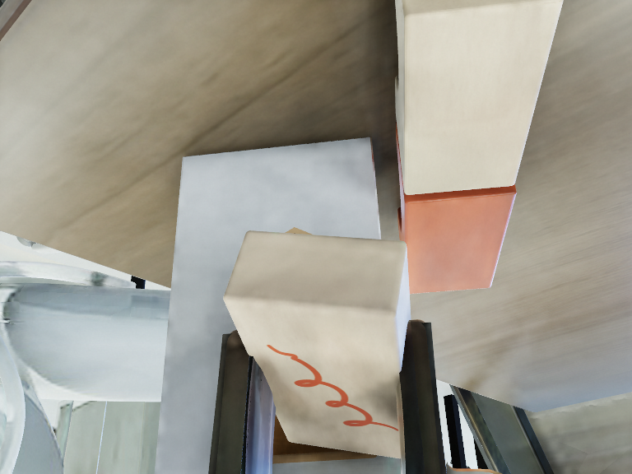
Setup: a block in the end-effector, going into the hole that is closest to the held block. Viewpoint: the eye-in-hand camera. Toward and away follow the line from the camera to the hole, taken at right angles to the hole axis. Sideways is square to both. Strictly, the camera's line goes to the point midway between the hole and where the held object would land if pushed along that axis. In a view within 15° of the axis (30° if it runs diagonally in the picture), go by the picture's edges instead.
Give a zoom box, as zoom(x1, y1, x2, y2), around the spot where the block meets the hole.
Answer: zoom(130, 84, 520, 474)
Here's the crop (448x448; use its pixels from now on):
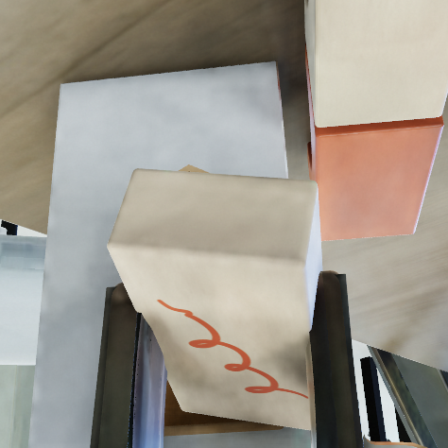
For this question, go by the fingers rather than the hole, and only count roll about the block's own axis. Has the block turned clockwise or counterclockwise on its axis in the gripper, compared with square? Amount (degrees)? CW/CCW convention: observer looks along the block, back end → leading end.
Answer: Clockwise, 11°
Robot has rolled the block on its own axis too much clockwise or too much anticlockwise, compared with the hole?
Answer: clockwise
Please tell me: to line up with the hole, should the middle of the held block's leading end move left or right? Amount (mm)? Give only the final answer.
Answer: Left, 11.3 mm
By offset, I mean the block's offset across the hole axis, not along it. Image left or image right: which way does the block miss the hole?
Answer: Image right
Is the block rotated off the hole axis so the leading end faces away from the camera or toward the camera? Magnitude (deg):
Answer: Toward, 10°
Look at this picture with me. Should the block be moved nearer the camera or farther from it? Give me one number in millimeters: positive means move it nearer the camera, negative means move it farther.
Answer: -7.8 mm
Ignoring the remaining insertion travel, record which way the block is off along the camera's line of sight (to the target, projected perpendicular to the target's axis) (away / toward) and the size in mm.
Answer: Toward, 7.8 mm
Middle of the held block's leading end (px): (255, 386)
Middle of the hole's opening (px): (192, 381)
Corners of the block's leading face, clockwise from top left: (196, 344), (329, 361), (320, 433), (180, 412)
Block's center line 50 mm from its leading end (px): (221, 251)
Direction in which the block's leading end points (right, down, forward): [0.15, 0.63, 0.76]
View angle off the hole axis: 17°
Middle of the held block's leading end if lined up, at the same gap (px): (190, 378)
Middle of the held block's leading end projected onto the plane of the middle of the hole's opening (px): (256, 389)
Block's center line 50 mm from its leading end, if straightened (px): (227, 304)
